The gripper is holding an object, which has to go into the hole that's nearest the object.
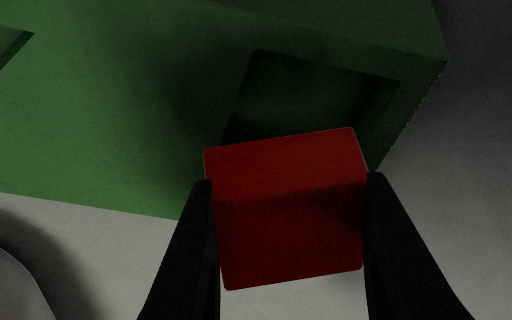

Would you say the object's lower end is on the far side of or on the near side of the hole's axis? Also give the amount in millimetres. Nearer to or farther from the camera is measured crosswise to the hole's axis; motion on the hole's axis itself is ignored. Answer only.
Far side, 4.6 mm

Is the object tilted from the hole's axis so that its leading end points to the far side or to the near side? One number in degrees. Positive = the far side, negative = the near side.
0.8

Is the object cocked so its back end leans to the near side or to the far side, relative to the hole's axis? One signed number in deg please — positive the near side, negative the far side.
0.8
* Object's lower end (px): (280, 185)
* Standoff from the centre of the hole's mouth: 15.6 mm

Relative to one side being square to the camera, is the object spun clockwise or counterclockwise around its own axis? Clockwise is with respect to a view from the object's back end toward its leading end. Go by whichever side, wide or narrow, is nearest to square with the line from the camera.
Clockwise
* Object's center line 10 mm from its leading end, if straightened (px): (281, 221)
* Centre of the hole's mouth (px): (304, 119)
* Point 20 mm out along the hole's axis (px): (309, 186)
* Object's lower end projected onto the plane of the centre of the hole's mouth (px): (278, 135)
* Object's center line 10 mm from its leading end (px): (288, 220)

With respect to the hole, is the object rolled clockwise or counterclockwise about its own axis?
Counterclockwise
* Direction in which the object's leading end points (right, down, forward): [-0.15, -0.72, 0.68]

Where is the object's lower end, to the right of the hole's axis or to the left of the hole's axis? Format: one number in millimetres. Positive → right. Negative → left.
-6.4

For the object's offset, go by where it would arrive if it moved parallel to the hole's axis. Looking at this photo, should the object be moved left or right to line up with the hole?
It should be moved right.
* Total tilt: 8.2 degrees
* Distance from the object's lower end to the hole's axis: 7.8 mm
